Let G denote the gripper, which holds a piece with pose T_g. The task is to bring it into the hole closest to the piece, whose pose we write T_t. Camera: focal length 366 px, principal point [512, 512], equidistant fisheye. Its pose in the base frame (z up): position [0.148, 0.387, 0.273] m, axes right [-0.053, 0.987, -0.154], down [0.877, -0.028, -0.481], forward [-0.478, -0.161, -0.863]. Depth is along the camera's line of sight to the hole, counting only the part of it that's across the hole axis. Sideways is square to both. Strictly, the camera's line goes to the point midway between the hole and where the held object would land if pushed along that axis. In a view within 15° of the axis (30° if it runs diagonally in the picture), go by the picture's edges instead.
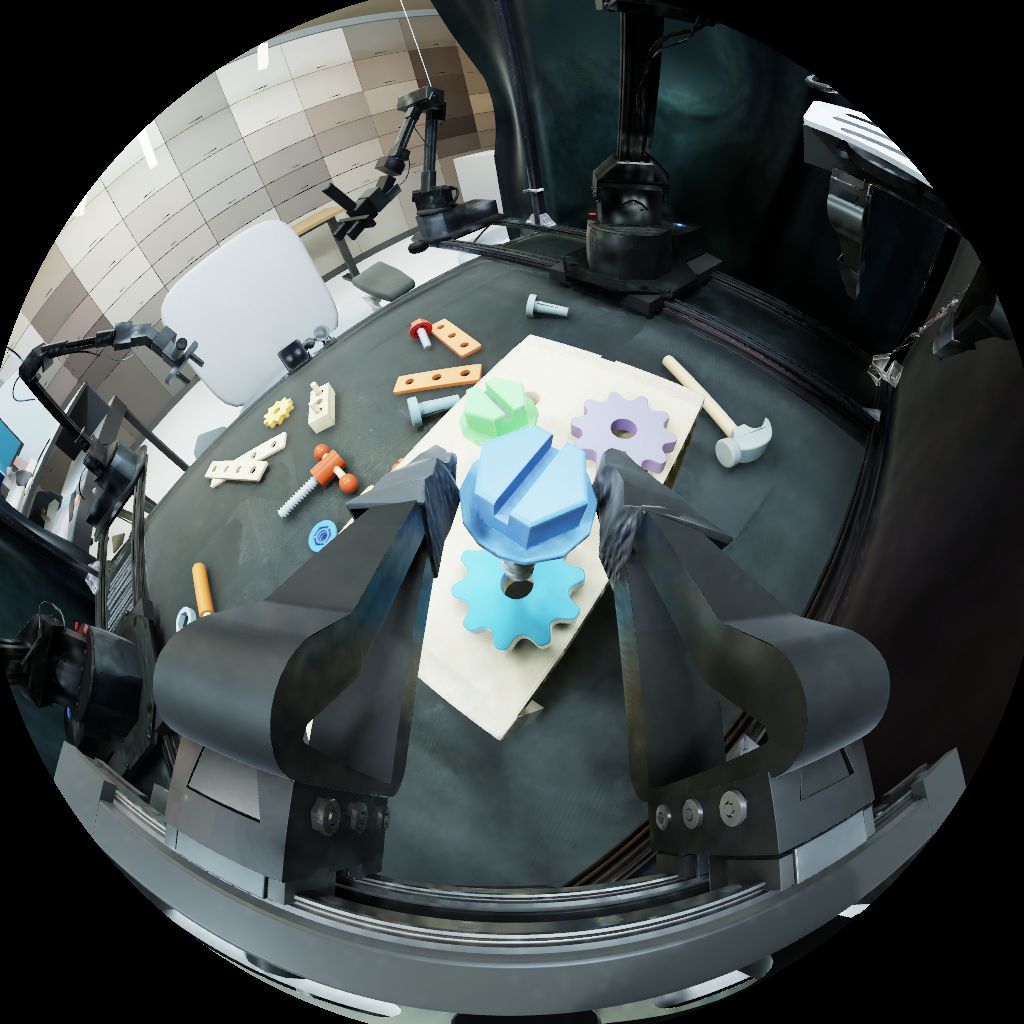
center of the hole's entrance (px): [516, 583]
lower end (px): [518, 567]
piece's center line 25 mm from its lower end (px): [523, 538]
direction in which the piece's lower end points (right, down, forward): [-0.05, 0.49, 0.87]
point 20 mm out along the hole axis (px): [508, 565]
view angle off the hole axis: 20°
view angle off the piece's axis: 21°
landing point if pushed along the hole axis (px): [523, 580]

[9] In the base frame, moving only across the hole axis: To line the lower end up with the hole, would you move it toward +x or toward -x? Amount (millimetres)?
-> +x, 1 mm

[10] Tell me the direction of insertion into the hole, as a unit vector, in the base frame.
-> [0.00, 0.00, -1.00]

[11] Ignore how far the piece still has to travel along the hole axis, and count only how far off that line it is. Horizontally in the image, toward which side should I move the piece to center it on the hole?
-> The left.

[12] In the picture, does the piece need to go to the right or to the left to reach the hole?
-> It needs to go to the left.

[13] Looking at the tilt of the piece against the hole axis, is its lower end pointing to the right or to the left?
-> left

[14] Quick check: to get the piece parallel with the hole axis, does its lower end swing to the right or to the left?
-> right

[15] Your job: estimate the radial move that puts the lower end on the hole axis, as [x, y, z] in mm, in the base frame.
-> [1.2, -2.7, 0.0]

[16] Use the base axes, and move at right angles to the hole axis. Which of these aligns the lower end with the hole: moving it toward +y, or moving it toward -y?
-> -y
